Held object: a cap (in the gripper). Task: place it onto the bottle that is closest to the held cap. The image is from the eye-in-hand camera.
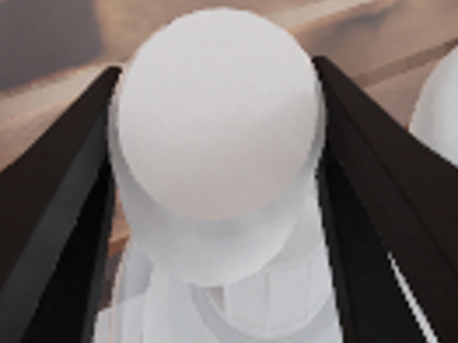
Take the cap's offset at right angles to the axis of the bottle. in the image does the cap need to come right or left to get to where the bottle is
right
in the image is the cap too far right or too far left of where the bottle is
too far left
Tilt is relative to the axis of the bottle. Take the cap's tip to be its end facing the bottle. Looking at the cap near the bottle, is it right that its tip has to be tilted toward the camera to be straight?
Yes
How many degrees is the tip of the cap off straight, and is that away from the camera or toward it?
11°, away from the camera
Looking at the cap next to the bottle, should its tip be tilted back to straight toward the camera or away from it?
Its tip should be tilted back toward the camera.
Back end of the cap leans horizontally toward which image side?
Right
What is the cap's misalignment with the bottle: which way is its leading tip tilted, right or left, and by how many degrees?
Left, 4 degrees
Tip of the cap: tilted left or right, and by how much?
Left by 4°
